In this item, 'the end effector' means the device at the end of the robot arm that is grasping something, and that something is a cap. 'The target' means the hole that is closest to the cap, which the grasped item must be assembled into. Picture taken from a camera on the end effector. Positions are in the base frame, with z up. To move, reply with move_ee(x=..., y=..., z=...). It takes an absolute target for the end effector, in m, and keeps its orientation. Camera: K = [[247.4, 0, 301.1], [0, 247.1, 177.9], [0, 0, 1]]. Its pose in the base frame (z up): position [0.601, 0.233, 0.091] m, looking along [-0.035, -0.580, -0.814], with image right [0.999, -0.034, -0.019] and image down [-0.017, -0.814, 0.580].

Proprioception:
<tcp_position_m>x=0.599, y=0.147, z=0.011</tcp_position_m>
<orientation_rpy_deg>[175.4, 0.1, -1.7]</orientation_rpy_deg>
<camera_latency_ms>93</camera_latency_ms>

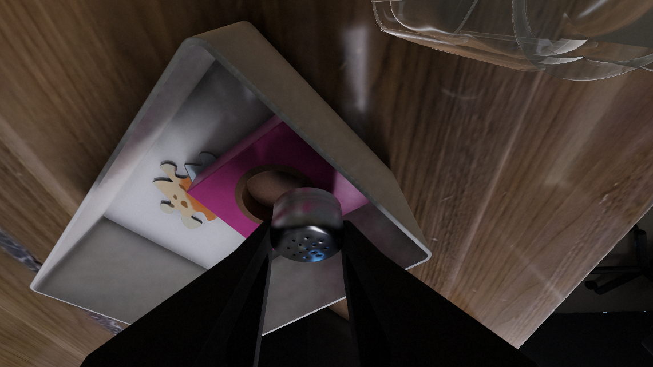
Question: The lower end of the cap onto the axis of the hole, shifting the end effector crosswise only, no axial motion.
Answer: move_ee(x=0.582, y=0.145, z=0.011)
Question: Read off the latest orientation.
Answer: [175.4, 0.1, -1.7]
